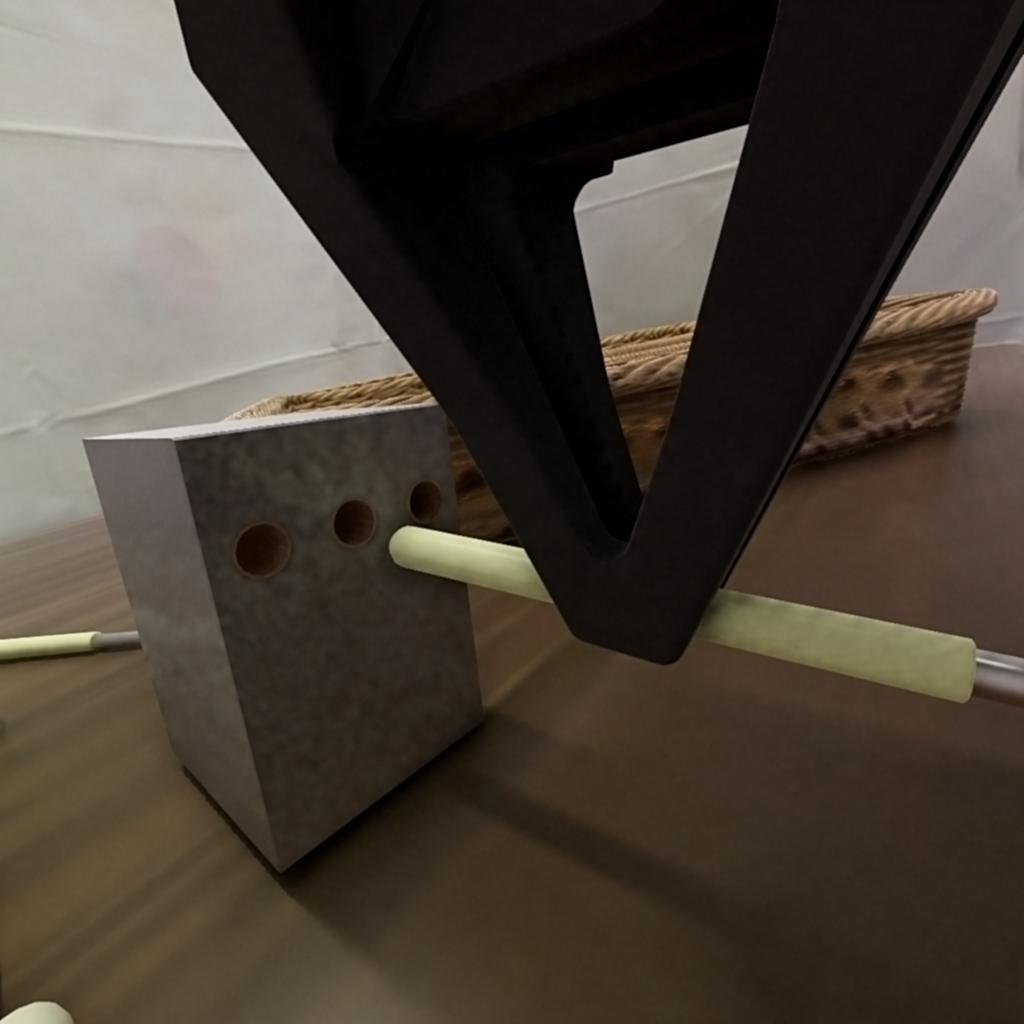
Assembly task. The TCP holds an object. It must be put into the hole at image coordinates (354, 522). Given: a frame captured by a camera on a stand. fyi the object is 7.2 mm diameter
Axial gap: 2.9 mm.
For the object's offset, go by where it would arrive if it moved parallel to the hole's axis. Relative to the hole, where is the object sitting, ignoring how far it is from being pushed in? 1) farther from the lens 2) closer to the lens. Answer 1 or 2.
1
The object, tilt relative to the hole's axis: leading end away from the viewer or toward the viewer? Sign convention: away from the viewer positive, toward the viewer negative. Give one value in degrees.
-6.3
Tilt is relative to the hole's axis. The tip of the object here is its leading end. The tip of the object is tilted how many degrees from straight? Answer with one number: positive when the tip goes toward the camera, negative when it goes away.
+6.3°
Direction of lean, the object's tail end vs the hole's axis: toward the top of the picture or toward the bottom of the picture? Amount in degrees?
down, 0.7°
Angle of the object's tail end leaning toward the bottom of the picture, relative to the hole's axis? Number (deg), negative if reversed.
0.7
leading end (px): (399, 544)
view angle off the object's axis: 44.1°
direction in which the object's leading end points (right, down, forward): [-0.81, -0.12, 0.57]
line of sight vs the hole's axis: 32.9°
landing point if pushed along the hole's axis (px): (389, 542)
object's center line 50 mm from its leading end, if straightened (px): (653, 597)
